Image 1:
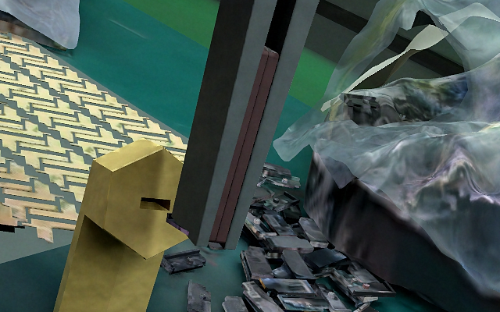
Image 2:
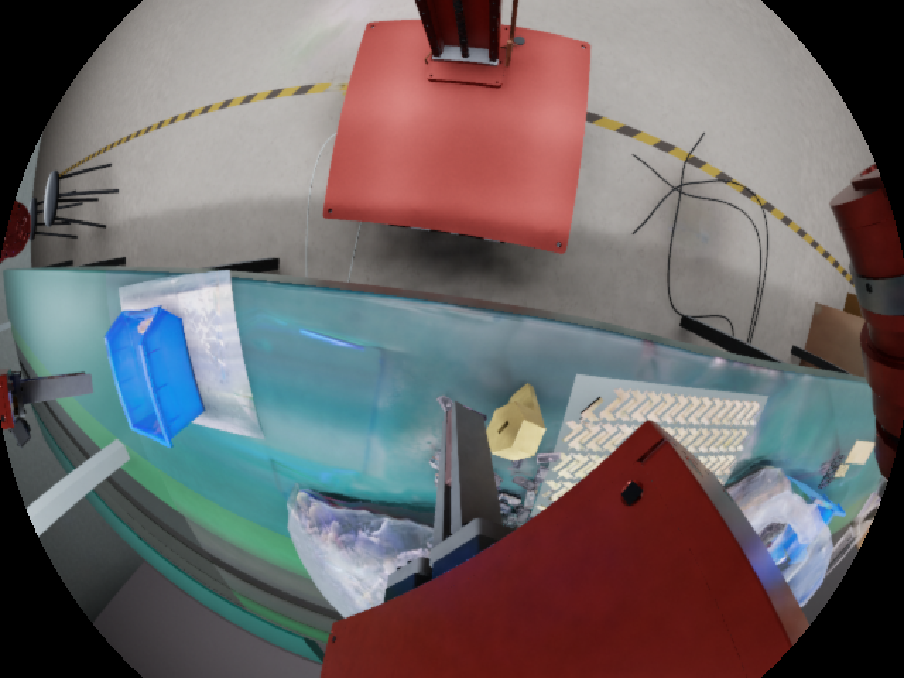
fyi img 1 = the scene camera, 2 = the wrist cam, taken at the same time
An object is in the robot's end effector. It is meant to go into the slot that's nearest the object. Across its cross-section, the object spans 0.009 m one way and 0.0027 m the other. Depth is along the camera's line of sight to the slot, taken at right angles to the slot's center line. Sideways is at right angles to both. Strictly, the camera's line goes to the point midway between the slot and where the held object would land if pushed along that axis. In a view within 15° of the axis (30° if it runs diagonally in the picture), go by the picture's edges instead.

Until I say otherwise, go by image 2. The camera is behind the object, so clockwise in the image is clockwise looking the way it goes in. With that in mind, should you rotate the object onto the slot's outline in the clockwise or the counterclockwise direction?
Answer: Rotate it in the clockwise direction.
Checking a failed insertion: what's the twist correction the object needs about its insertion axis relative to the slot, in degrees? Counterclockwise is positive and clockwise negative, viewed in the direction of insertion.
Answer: -4°
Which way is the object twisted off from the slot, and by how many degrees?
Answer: Counterclockwise, 4°
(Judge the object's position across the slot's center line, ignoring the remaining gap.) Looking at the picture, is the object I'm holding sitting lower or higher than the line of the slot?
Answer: lower
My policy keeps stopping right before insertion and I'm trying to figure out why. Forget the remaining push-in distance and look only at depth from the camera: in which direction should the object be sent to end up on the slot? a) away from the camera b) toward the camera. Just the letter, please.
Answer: b
